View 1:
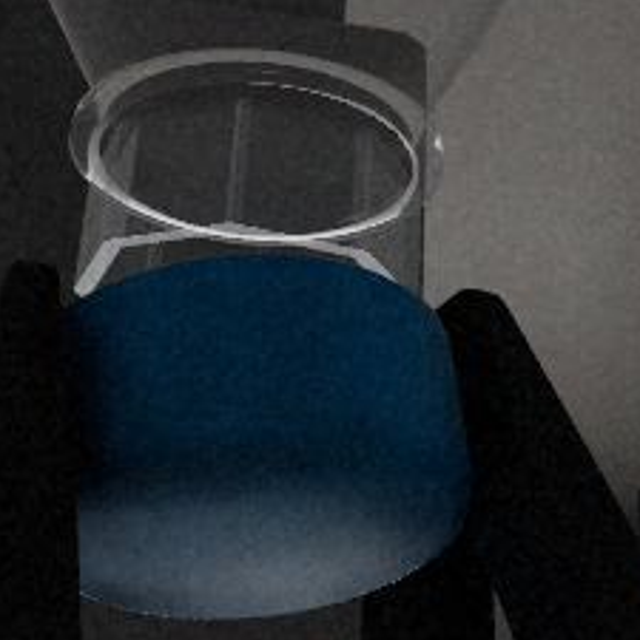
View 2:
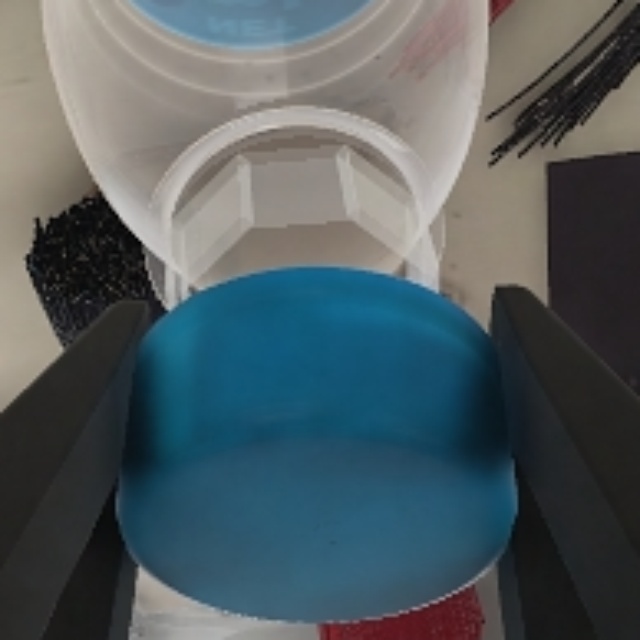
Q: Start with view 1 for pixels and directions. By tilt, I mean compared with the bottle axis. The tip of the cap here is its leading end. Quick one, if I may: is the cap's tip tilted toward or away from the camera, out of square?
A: Away
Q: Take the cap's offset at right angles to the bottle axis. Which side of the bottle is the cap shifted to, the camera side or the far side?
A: The camera side, 0.8 mm.
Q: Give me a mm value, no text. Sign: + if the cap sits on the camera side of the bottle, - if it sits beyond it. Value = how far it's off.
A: 0.8
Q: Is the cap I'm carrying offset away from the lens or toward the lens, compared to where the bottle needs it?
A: It's offset toward the lens.
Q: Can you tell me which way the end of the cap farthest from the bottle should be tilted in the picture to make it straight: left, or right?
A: Left
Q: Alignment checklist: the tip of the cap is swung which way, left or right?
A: left
